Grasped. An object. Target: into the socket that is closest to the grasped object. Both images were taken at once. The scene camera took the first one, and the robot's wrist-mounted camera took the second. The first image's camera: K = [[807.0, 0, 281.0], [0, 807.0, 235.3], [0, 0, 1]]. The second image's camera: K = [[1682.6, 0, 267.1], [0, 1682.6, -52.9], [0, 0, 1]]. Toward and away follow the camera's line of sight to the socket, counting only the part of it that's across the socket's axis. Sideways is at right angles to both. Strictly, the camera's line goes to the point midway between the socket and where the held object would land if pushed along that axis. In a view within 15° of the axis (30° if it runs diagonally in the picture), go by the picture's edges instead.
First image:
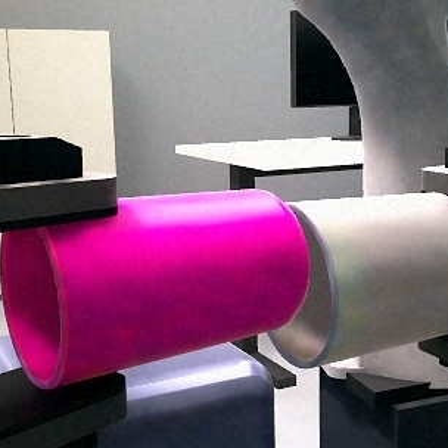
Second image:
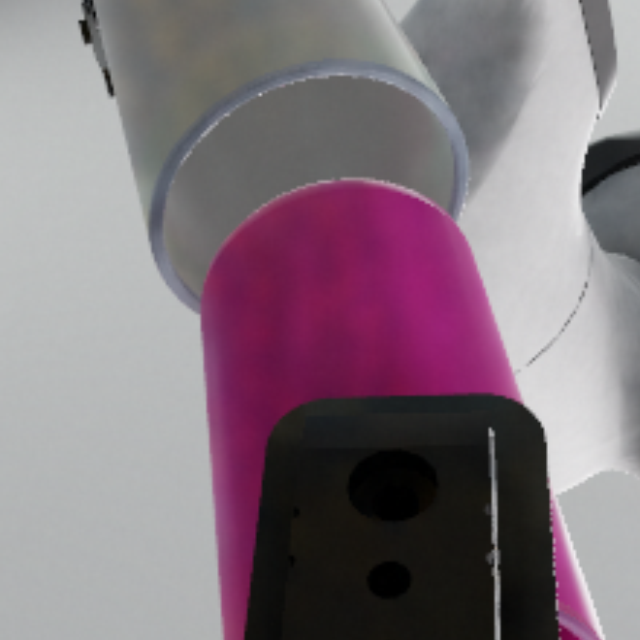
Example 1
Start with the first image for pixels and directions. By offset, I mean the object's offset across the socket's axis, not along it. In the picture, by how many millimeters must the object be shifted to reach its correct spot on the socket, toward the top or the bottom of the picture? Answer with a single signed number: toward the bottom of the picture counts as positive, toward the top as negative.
+6.5 mm
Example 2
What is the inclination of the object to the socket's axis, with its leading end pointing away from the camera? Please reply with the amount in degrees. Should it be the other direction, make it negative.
7
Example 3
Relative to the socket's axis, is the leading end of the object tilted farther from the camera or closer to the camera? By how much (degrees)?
7° farther
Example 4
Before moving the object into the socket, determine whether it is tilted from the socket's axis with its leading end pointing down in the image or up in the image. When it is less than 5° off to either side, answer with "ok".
ok
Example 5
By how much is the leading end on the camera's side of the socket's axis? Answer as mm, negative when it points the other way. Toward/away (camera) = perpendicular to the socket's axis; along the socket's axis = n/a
1.4
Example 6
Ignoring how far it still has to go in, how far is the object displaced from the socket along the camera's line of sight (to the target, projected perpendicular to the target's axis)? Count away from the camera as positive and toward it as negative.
-1.4 mm
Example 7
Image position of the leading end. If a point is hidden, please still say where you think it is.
(275, 257)
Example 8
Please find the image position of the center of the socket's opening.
(289, 286)
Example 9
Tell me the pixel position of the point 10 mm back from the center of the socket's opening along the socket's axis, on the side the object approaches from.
(248, 292)
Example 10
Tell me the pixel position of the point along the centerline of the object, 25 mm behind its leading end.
(170, 274)
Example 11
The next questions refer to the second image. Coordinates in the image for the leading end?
(333, 270)
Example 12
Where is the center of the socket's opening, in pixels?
(313, 206)
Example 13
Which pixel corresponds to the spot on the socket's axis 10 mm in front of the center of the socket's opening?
(341, 264)
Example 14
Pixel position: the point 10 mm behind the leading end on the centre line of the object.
(351, 335)
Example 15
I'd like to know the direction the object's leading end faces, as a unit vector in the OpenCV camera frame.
[-0.15, -0.51, 0.85]
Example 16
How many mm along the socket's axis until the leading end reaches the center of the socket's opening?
3.2 mm
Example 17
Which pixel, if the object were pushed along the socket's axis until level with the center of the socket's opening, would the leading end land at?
(324, 252)
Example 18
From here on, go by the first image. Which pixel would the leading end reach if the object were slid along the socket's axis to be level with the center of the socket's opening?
(288, 255)
